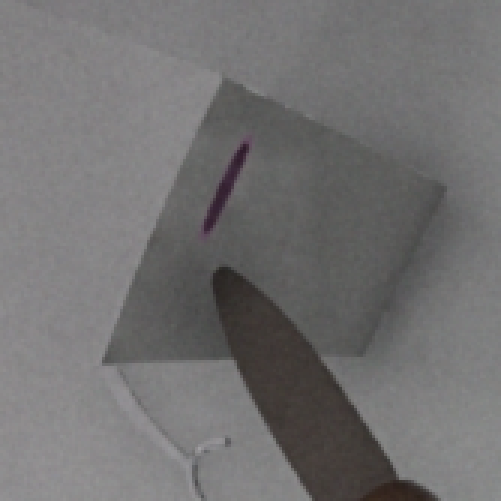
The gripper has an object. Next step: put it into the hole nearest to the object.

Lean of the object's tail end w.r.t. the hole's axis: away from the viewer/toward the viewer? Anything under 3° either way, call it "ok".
Toward

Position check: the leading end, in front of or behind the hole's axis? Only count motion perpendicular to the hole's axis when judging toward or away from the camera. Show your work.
Leading end at (217, 270), hole at (225, 188)
Gap along the axis ≈ 2.6 mm
Pushed straight in, it lands at (204, 264)
Its miss has a component of 16.9 px away from the viewer
Scale that way ≈ 3.73 px/mm
Offset = 16.9 / 3.73 = 4.5 mm
So: Behind
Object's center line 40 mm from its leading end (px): (358, 492)
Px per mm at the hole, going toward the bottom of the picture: 7.4
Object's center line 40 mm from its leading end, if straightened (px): (453, 396)
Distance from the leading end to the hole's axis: 11.6 mm
